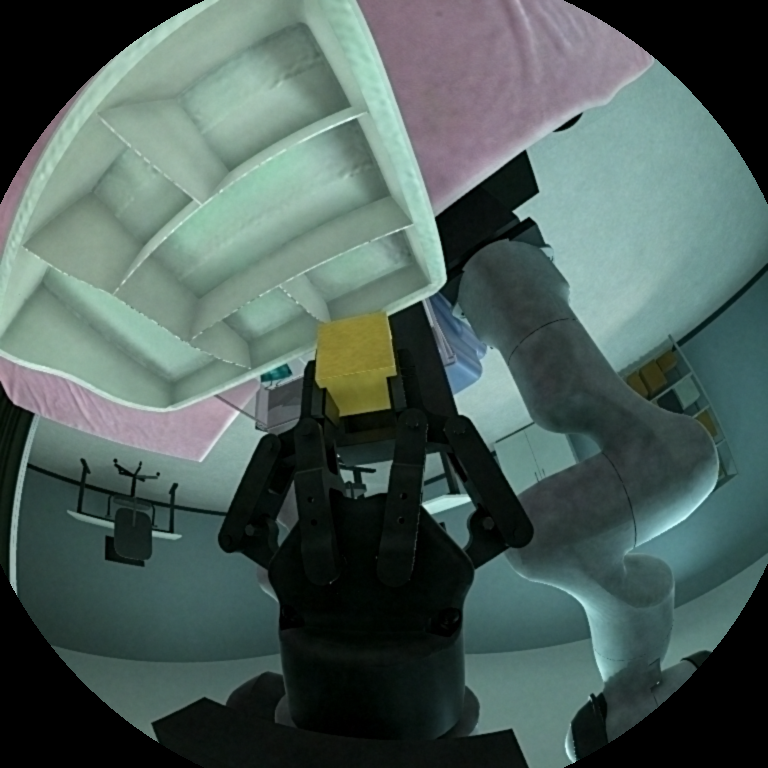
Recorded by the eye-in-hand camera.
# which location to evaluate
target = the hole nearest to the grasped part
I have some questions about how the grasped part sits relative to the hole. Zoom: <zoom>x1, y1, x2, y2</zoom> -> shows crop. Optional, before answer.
<zoom>310, 310, 460, 460</zoom>
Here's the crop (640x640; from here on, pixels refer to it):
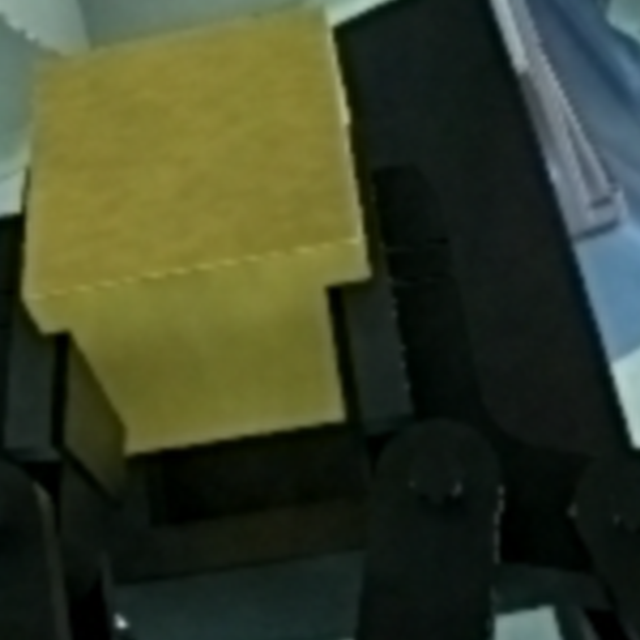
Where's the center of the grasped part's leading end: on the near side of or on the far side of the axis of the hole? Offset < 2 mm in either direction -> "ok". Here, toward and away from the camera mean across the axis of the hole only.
ok
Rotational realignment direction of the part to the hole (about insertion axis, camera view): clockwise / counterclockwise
counterclockwise
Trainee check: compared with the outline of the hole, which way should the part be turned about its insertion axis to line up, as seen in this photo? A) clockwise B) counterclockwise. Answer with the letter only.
B
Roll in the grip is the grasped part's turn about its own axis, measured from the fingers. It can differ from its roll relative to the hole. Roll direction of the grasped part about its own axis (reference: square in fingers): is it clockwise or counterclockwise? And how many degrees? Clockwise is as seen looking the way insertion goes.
Counterclockwise, 4 degrees
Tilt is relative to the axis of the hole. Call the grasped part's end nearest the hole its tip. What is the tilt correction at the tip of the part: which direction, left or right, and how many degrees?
Left, 5°
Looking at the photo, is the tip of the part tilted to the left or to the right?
To the right.
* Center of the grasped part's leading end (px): [246, 316]
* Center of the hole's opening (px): [266, 392]
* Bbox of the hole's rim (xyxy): [132, 268, 416, 528]
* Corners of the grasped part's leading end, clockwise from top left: [116, 234], [363, 190], [398, 411], [119, 456]
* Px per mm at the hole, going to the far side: 6.0
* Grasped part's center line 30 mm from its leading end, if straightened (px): [215, 171]
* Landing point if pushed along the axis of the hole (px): [262, 391]
